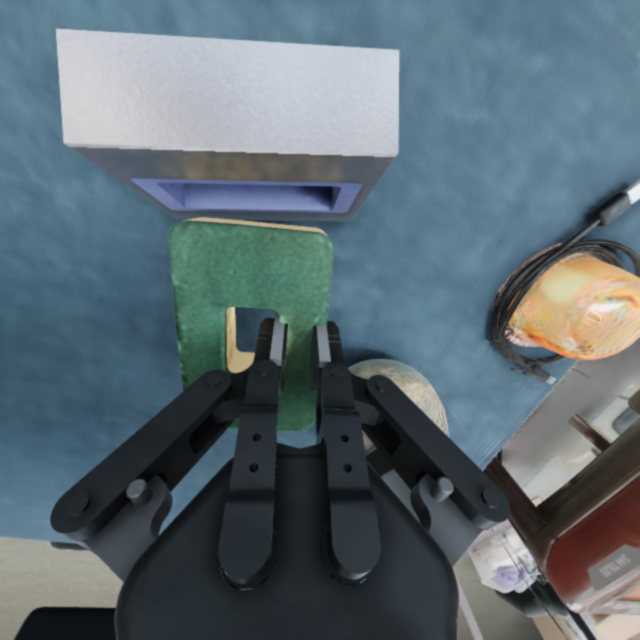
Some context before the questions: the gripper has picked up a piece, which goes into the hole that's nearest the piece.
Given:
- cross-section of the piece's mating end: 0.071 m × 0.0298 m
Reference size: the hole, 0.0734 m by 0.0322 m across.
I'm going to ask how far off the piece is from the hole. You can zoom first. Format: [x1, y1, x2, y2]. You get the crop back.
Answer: [80, 120, 380, 420]
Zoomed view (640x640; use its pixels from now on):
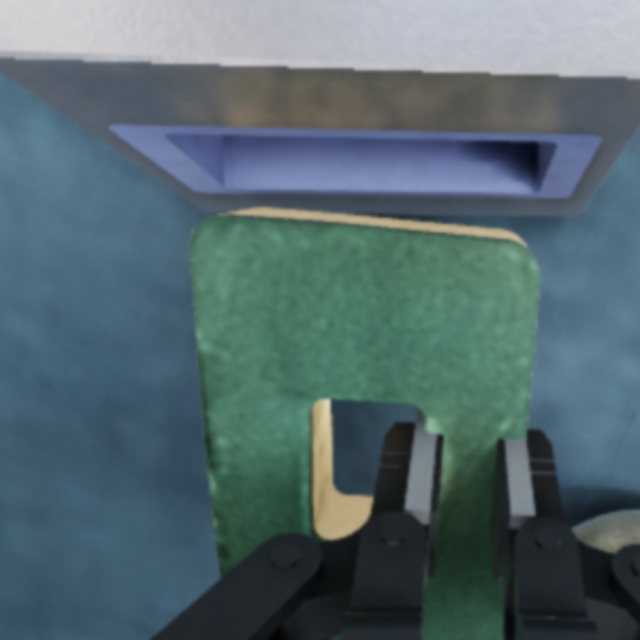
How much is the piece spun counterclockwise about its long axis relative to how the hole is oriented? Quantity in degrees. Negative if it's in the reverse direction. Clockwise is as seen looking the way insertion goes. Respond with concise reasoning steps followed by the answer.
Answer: Across its leading end, its midline runs from [225, 207] to [525, 235]
Matched to the hole, that would run from [225, 207] to [525, 236]
So it's rolled about 1° clockwise
Answer: -1
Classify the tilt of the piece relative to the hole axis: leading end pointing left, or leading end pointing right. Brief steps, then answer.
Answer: Leading end at [379, 222]
50 mm back along its center line: [375, 432]
If it were straight, that would be at [384, 448]
The difference has a component of 8.9 px left
At about 4.31 px/mm, that's 8.9 / 4.31 = 2.1 mm
Its tail end leans asin(2.1 / 50) = 2° that way, so its leading end points right
Answer: Right
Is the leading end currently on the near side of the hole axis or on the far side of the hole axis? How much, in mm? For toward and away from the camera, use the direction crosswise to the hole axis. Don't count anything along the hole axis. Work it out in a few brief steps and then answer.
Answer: Leading end at [379, 222], hole at [376, 167]
Gap along the axis ≈ 10.4 mm
Pushed straight in, it lands at [378, 173]
Its miss has a component of 5.4 px to the far side
Scale that way ≈ 1.57 px/mm
Offset = 5.4 / 1.57 = 3.4 mm
Answer: 3.4 mm to the far side
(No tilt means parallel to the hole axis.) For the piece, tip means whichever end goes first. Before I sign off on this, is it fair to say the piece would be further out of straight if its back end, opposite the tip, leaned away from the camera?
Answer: Yes
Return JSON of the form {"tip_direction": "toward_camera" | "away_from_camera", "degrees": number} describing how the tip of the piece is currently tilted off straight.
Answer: {"tip_direction": "toward_camera", "degrees": 18}
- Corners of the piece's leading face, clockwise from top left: [197, 210], [246, 204], [519, 230], [532, 242]
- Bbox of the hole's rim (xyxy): [159, 133, 559, 193]
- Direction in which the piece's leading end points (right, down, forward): [0.10, -0.93, -0.37]
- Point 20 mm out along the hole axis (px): [378, 263]
